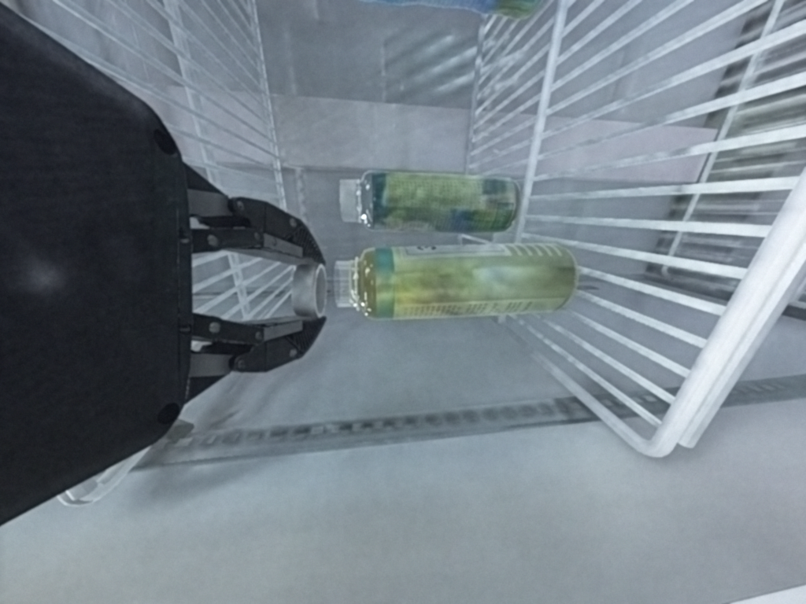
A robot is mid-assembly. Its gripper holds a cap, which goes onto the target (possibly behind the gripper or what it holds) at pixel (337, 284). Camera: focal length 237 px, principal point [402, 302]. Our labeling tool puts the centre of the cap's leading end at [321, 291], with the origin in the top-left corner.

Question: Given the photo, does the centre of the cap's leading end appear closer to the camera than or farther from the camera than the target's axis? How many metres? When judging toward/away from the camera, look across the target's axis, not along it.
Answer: Can't tell exactly from this view: probably between 0.003 m closer and 0.019 m farther. I'd look again from closer, or from another side.
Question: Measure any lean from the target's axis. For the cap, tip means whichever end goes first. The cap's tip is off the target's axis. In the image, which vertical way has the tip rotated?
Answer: Down
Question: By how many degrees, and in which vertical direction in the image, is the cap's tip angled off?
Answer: 3° down
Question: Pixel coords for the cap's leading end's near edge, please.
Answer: [314, 291]
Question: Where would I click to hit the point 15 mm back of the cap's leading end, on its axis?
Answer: [300, 290]
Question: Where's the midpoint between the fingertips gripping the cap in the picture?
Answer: [310, 290]
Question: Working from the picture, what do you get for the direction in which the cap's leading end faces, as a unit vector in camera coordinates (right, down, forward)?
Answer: [0.99, 0.03, 0.13]
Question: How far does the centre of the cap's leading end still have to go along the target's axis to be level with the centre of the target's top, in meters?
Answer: 0.012 m
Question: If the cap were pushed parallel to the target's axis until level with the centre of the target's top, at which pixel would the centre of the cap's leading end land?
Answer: [338, 290]
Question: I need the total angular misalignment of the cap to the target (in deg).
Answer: 3°
